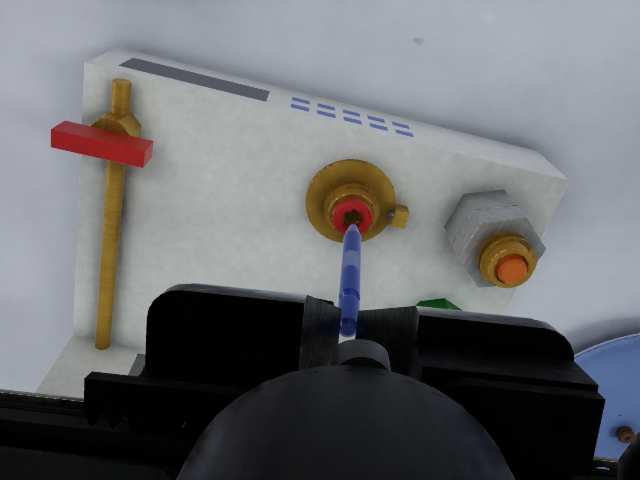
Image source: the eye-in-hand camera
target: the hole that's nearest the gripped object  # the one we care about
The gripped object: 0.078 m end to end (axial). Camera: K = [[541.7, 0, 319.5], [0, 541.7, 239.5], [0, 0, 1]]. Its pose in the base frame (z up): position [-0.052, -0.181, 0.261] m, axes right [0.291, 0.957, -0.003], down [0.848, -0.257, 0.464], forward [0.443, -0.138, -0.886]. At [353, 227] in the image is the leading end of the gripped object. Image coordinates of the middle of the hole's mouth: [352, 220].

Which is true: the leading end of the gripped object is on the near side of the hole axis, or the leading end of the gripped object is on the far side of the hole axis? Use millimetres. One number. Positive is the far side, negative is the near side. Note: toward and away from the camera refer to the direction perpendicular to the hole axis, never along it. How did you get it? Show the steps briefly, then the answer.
Leading end at [353, 227], hole at [352, 220]
Gap along the axis ≈ 2.3 mm
Pushed straight in, it lands at [352, 225]
Its miss has a component of 4.7 px to the far side
Scale that way ≈ 1.97 px/mm
Offset = 4.7 / 1.97 = 2.4 mm
Final answer: 2.4

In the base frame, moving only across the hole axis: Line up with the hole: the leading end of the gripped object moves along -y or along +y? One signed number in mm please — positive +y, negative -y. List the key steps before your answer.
Move right ≈ 0.0 mm, along [0.16, 0.99, 0.00]
Move to the far side ≈ -2.4 mm, along [0.99, -0.16, 0.00]
y: 0.0 × 0.99 + -2.4 × -0.16 = 0.4 mm
Final answer: 0.4

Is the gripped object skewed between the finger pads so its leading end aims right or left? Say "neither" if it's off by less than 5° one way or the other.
neither

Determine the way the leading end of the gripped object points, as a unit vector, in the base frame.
[0.03, 0.07, -1.00]

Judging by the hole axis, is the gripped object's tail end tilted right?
no

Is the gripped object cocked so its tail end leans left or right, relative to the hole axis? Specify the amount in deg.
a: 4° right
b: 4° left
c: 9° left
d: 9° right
b

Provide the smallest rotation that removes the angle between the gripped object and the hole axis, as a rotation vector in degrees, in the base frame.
[-4, 2, 0]

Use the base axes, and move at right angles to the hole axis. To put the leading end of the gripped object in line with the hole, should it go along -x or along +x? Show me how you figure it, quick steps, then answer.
Move right ≈ 0.0 mm, along [0.16, 0.99, 0.00]
Move to the far side ≈ -2.4 mm, along [0.99, -0.16, 0.00]
x: 0.0 × 0.16 + -2.4 × 0.99 = -2.4 mm
Final answer: -x

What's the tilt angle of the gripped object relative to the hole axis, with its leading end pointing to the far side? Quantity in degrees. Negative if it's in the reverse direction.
1

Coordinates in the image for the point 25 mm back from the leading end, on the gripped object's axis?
[351, 253]

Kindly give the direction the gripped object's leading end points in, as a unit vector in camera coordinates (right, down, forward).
[0.08, -0.46, 0.89]

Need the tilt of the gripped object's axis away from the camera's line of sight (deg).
26

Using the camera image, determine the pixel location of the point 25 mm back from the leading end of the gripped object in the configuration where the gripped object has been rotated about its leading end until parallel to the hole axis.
[356, 254]
